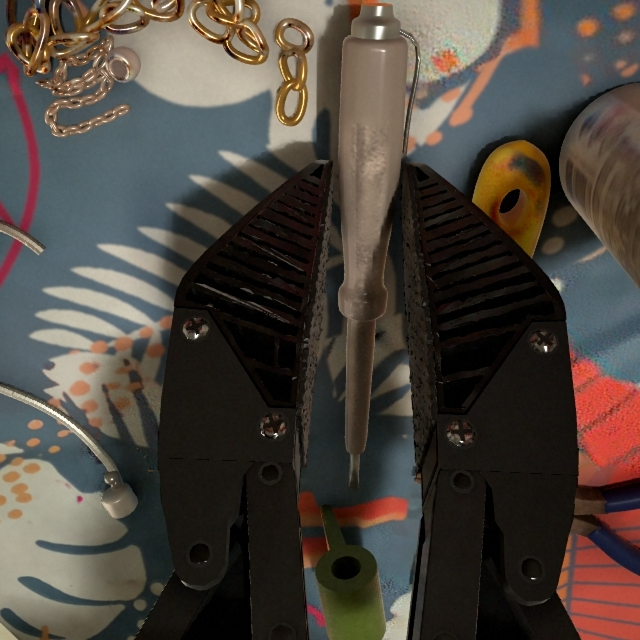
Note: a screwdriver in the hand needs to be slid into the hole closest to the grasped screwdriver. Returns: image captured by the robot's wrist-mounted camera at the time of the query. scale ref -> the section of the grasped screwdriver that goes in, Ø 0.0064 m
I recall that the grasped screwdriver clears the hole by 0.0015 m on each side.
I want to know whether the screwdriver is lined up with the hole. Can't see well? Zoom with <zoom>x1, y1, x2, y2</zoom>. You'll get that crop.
<zoom>260, 350, 490, 580</zoom>
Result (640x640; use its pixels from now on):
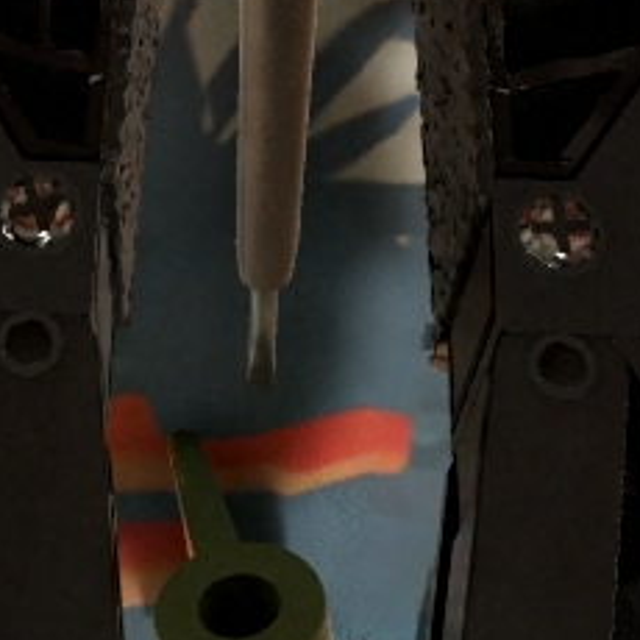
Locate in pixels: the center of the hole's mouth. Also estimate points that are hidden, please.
[239, 605]
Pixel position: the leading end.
[260, 384]
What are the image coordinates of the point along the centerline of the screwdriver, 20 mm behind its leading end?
[267, 236]
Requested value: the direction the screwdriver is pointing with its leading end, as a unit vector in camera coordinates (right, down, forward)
[-0.01, 0.87, 0.49]
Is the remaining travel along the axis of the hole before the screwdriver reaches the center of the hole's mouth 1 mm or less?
No
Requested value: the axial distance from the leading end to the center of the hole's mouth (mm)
27
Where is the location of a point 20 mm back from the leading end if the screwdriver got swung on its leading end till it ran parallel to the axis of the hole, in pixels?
[235, 233]
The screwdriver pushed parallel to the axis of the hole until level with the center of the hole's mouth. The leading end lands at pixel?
[289, 567]
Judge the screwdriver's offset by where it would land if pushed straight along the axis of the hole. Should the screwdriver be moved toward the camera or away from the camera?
toward the camera
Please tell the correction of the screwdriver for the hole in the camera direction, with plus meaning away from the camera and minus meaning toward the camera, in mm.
-4 mm
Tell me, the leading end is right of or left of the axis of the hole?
Right
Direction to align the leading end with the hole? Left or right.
Left
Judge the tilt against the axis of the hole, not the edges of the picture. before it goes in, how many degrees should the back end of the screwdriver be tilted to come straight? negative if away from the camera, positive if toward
-3°
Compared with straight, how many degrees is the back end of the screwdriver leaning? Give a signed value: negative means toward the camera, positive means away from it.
-3°
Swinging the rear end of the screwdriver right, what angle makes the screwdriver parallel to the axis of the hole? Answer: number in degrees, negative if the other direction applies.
-9
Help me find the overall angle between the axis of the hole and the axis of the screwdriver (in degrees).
9
